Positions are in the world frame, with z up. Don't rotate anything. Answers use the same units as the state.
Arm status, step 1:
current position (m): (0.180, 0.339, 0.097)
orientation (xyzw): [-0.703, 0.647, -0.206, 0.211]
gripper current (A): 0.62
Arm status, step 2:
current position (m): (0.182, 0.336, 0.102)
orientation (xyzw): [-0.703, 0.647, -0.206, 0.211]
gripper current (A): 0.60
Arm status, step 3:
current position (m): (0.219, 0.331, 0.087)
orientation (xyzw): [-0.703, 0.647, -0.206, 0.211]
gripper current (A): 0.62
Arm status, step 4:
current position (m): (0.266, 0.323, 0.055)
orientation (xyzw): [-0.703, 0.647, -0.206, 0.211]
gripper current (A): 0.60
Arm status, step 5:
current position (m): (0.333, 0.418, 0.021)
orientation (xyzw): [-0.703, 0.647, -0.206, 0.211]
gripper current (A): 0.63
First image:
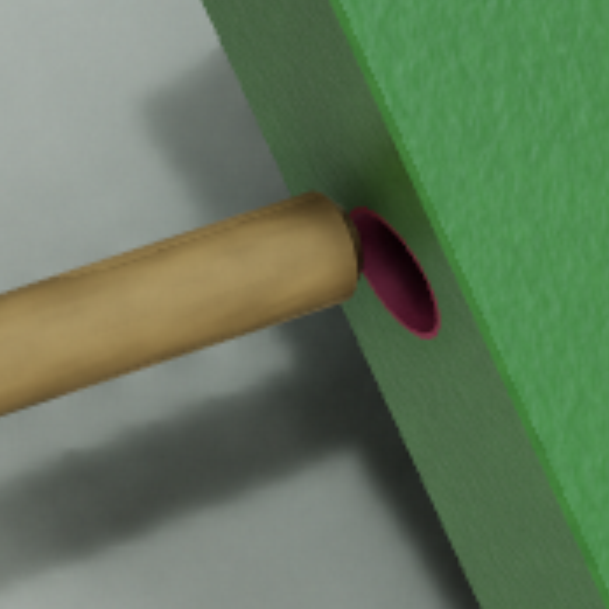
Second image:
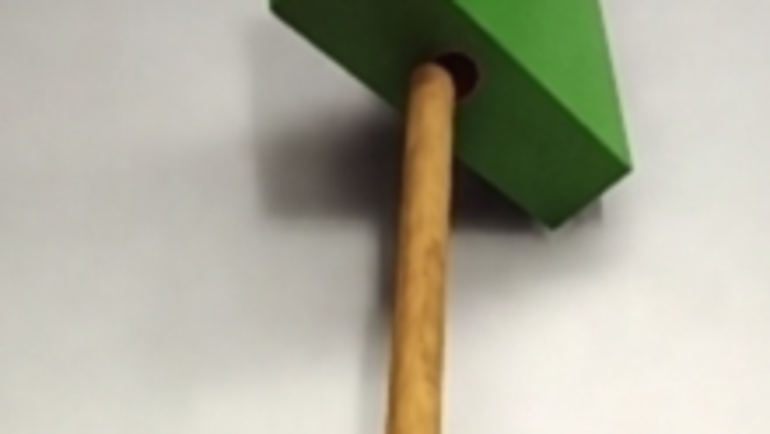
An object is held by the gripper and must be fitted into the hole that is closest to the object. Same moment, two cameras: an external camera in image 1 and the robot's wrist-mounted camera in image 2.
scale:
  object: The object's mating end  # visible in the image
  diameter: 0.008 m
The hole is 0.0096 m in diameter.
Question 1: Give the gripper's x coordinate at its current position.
0.333
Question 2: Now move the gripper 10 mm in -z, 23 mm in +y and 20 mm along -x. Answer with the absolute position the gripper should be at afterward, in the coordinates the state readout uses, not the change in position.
(0.313, 0.441, 0.011)
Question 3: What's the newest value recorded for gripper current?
0.63 A
